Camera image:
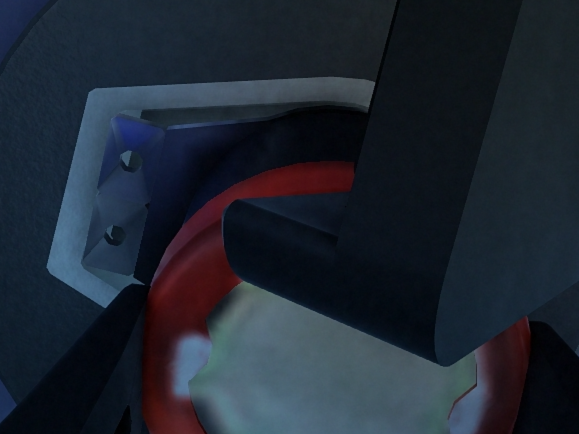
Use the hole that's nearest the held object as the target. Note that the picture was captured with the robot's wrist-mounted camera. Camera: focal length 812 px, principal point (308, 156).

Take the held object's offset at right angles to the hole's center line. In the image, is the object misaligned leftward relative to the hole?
No
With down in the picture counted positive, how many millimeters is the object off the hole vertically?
-2.8 mm
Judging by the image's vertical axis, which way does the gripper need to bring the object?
Down
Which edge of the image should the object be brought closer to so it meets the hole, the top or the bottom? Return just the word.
bottom
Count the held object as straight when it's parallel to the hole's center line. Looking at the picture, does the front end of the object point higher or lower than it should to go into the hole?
higher
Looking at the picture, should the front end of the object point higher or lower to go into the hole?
lower
